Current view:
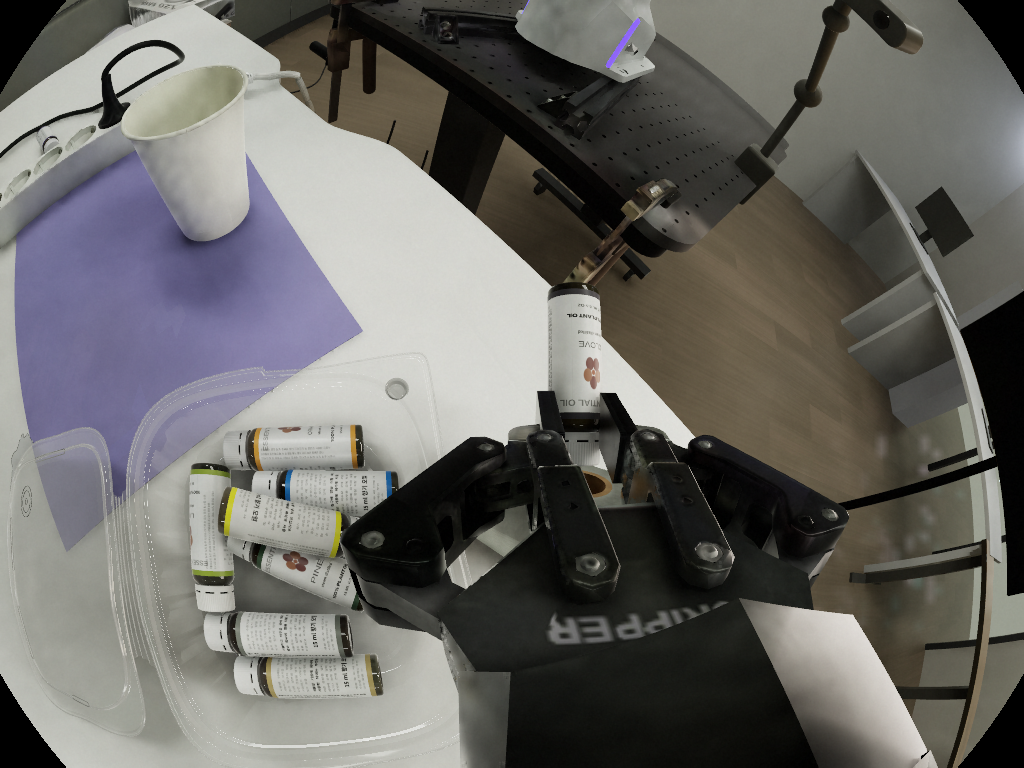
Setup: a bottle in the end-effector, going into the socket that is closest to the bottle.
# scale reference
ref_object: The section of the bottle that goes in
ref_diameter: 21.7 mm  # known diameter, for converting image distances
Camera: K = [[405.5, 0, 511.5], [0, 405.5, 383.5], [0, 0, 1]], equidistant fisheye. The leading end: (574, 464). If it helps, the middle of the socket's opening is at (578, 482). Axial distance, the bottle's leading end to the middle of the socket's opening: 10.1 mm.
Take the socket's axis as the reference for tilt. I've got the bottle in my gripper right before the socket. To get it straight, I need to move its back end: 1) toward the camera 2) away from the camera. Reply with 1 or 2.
1
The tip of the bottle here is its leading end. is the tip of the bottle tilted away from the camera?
no
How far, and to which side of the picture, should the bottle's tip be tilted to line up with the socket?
8° to the left
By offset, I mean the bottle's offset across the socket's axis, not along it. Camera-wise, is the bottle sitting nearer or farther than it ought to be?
nearer
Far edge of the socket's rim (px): (580, 472)
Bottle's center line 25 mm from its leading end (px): (575, 406)
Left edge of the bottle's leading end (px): (549, 464)
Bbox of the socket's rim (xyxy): [551, 471, 605, 494]
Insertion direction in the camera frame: [-0.09, 0.98, 0.19]
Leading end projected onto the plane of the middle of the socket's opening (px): (571, 486)
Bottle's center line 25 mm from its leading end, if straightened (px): (582, 408)
